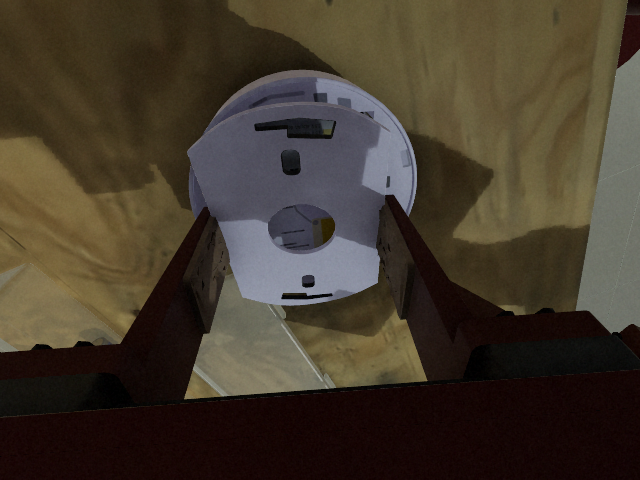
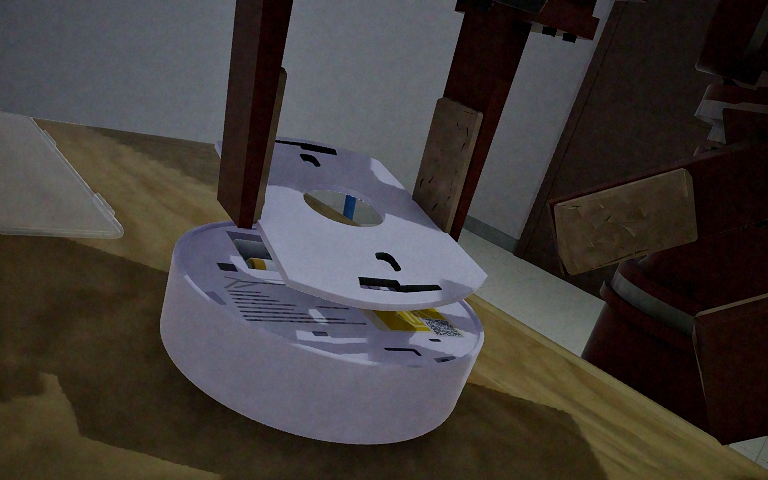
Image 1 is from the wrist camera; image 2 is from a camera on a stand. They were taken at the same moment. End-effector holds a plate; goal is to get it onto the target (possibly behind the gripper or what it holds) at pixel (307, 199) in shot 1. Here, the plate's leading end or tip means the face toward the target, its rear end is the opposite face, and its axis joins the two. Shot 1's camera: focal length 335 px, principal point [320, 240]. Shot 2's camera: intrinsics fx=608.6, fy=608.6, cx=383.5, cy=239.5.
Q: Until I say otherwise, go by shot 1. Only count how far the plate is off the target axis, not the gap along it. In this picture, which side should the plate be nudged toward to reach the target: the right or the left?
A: It should be nudged toward the right.
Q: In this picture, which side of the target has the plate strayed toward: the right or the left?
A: It has strayed toward the left.
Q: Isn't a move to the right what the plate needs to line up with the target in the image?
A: Yes
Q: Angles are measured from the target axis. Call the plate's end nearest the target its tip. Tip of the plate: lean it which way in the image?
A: Left
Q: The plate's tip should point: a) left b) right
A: a
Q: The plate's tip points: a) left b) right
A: b
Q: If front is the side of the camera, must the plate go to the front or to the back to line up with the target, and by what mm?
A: To the back, 1 mm.
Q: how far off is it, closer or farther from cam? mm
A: closer, 1 mm
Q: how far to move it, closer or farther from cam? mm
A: farther, 1 mm
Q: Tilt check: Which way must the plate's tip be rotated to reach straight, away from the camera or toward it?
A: The tip must be rotated 10° away from the camera.
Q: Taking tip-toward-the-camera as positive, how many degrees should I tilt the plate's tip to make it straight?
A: -10 degrees
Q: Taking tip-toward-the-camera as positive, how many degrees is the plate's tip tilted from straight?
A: 10 degrees
